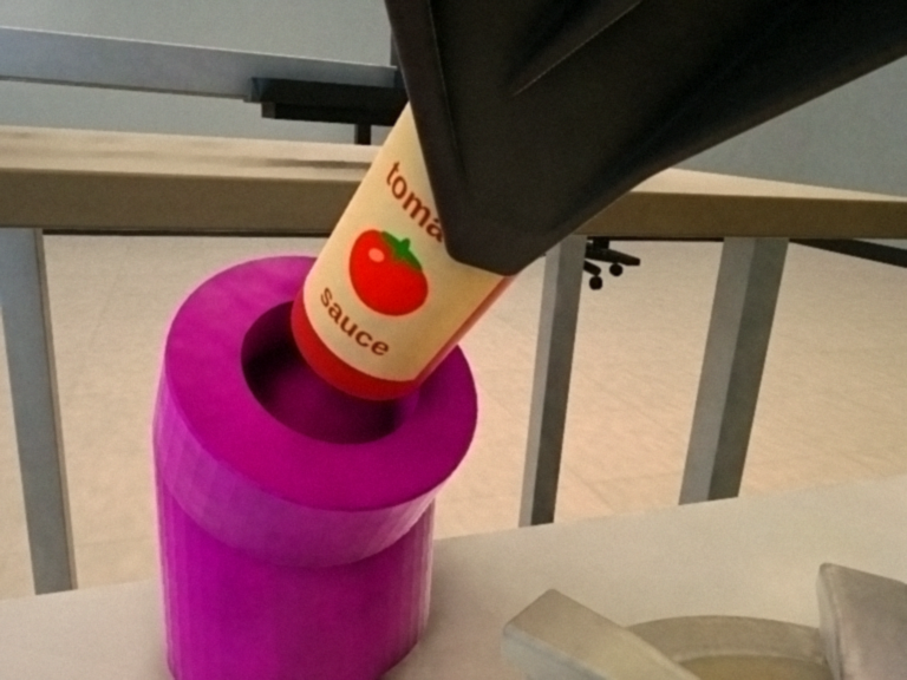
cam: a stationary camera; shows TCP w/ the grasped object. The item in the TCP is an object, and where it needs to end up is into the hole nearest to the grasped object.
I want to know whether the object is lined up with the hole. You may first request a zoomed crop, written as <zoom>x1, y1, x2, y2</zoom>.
<zoom>120, 170, 550, 600</zoom>
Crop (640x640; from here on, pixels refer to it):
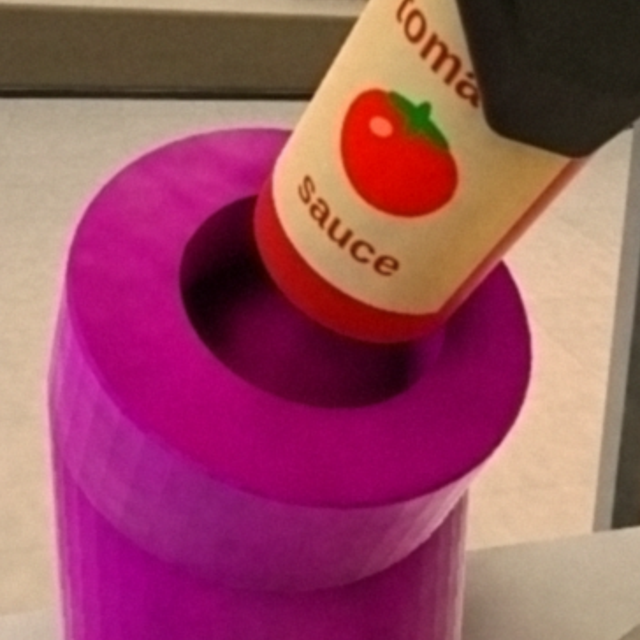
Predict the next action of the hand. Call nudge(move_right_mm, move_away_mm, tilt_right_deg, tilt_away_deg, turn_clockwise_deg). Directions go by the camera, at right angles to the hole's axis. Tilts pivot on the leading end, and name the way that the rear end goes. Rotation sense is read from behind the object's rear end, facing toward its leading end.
nudge(-2.5, -8.0, -8, 2, 0)
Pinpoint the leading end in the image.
(358, 250)
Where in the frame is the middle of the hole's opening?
(318, 292)
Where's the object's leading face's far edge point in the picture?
(389, 180)
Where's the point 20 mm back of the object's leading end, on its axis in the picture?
(422, 162)
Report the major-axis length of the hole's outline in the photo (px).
274
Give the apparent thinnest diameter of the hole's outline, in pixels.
205
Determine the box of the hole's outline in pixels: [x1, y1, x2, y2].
[180, 191, 445, 408]
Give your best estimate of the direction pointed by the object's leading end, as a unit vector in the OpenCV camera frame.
[-0.49, 0.55, 0.67]
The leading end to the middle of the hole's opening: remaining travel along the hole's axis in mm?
2.3 mm
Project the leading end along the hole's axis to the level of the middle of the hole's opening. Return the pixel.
(353, 260)
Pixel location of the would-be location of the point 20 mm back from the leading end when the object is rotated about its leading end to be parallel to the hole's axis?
(405, 149)
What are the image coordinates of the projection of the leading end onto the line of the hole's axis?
(323, 281)
